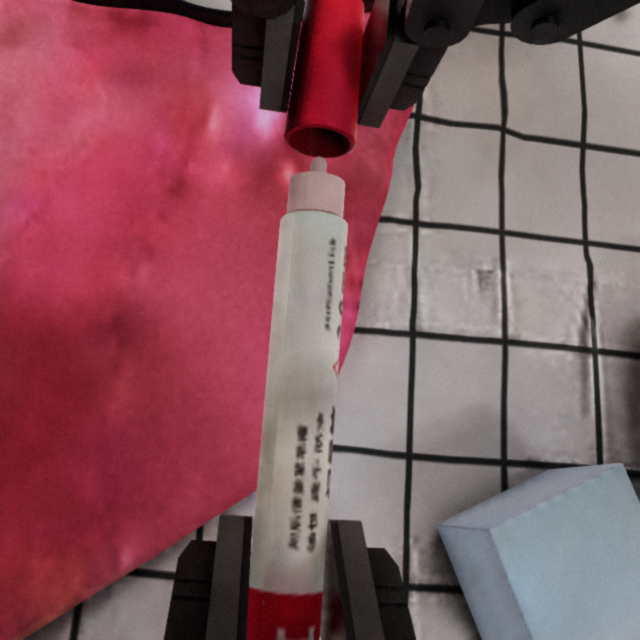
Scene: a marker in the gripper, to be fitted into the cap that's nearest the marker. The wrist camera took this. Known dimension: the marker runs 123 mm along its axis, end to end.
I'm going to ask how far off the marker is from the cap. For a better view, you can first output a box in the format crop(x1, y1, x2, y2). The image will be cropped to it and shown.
crop(200, 80, 530, 410)
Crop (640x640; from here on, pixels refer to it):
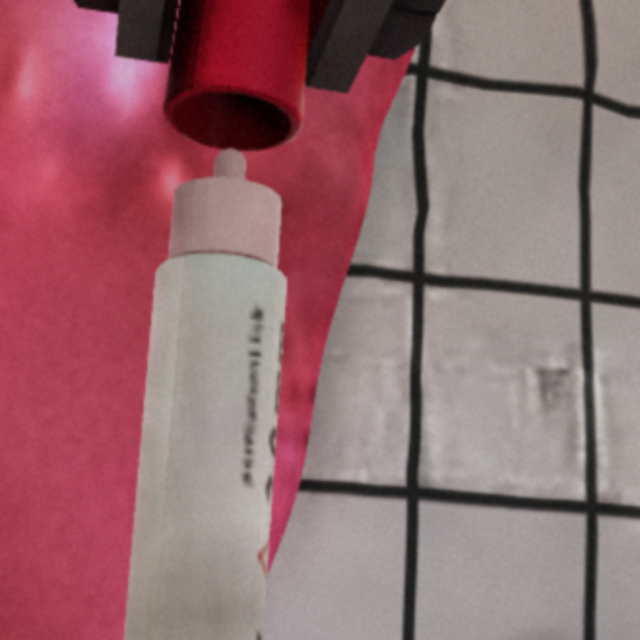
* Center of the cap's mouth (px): (232, 121)
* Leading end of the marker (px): (231, 149)
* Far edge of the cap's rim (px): (229, 148)
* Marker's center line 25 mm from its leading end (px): (215, 356)
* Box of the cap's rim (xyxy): [173, 92, 291, 149]
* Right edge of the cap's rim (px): (291, 128)
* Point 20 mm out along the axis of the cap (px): (214, 282)
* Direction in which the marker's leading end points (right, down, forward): [0.07, -0.98, 0.19]
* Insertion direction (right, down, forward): [0.10, -0.97, 0.23]
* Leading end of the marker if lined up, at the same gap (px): (229, 149)
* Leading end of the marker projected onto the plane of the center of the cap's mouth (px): (234, 121)
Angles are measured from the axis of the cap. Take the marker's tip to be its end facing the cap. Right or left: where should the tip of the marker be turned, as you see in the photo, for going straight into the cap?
right
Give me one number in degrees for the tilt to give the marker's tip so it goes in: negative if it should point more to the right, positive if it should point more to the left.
-2°
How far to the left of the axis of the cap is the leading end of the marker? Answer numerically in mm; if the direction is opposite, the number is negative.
-0.3
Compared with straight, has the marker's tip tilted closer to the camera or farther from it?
Closer to the camera.
